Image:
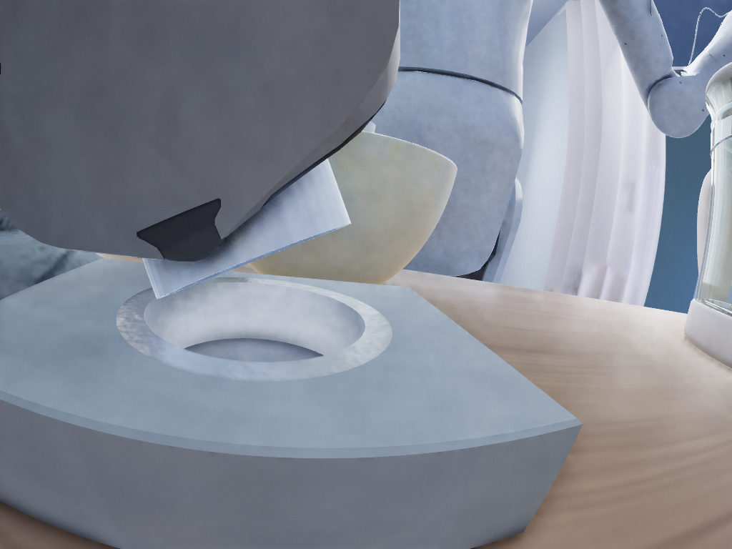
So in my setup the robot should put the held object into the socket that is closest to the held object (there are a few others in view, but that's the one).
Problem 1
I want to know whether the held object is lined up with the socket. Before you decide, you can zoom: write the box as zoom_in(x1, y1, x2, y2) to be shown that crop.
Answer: zoom_in(40, 60, 450, 470)
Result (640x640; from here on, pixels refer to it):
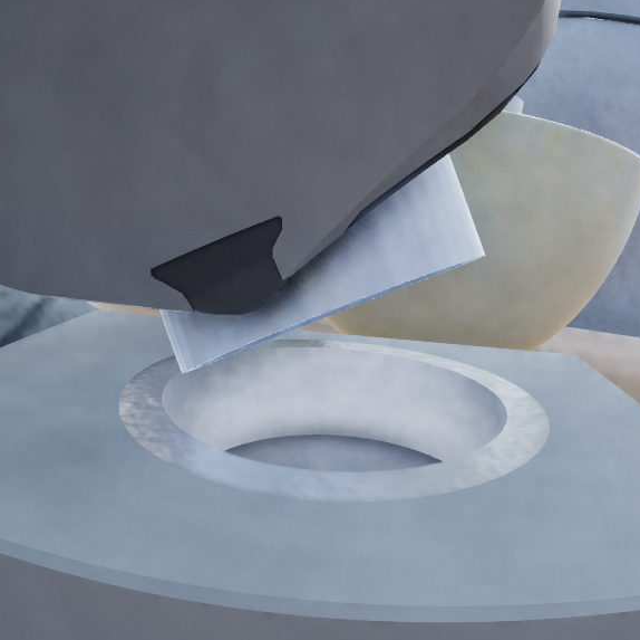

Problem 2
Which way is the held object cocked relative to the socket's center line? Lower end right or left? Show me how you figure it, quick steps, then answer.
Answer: Lower end at [333, 312]
10 mm back along its center line: [303, 230]
If it were straight, that would be at [341, 223]
The difference has a component of 37.2 px left
At about 8.77 px/mm, that's 37.2 / 8.77 = 4.2 mm
Its rear end leans asin(4.2 / 10) = 25° that way, so its lower end points right
=> right

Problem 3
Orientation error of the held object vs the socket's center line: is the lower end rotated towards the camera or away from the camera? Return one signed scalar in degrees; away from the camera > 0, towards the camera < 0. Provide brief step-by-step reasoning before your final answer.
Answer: If it were straight, the held object would be seen about 79° from end-on
It's seen about 91° from end-on
Its rear end leans 91 - 79 = 12° away from the camera, so its lower end points towards the camera
=> -12
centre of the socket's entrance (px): [335, 391]
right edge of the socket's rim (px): [500, 398]
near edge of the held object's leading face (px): [313, 316]
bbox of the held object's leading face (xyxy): [182, 255, 484, 373]
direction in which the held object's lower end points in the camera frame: [0.33, 0.93, 0.14]
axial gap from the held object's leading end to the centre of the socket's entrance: 9.3 mm
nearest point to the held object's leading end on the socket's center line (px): [340, 313]
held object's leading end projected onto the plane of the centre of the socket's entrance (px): [328, 391]
